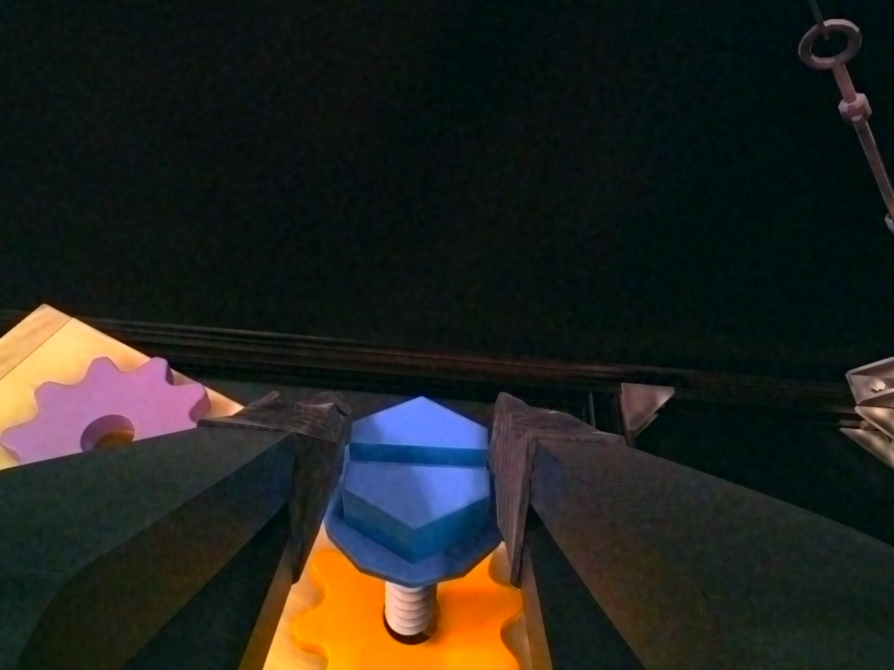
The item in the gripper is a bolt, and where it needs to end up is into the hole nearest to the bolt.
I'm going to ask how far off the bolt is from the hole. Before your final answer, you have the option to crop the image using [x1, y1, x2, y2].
[290, 470, 490, 670]
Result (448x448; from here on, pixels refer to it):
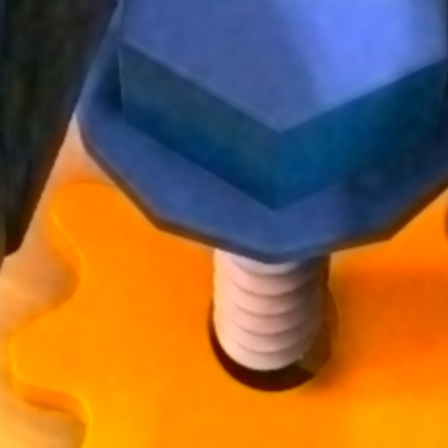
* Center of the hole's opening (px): (273, 321)
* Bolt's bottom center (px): (270, 314)
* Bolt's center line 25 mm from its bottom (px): (277, 191)
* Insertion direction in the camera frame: [-0.09, 0.61, 0.79]
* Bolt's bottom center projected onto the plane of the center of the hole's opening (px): (268, 324)
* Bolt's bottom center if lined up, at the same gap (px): (275, 311)
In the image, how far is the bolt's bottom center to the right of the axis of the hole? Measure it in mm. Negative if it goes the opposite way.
-0.5
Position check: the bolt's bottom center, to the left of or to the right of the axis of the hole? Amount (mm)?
Left, 0.5 mm
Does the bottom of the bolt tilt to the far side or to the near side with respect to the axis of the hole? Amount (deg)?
Near side, 8.8 deg
